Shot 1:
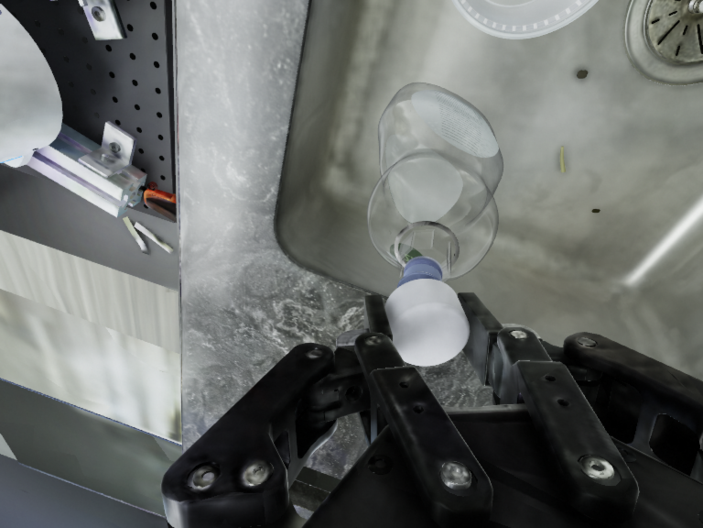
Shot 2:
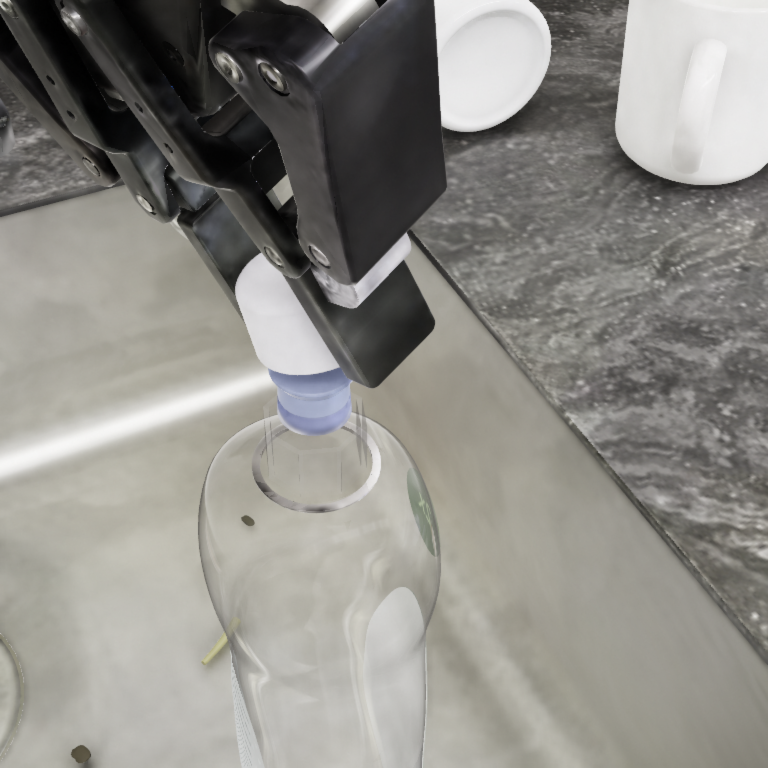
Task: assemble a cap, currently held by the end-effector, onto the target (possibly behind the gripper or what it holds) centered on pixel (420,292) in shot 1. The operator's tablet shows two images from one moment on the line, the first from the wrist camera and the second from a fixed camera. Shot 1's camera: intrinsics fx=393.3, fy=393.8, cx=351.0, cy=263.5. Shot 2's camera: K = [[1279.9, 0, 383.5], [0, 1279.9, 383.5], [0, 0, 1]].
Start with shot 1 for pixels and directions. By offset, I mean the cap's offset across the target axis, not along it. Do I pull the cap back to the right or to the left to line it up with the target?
left

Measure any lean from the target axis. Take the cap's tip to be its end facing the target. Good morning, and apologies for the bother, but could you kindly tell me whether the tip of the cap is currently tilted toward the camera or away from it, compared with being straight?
Away

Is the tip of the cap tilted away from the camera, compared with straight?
Yes

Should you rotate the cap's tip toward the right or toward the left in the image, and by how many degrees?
Toward the right, 14.9°

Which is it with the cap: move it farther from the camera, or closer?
Move it closer to the camera, 4.3 mm.
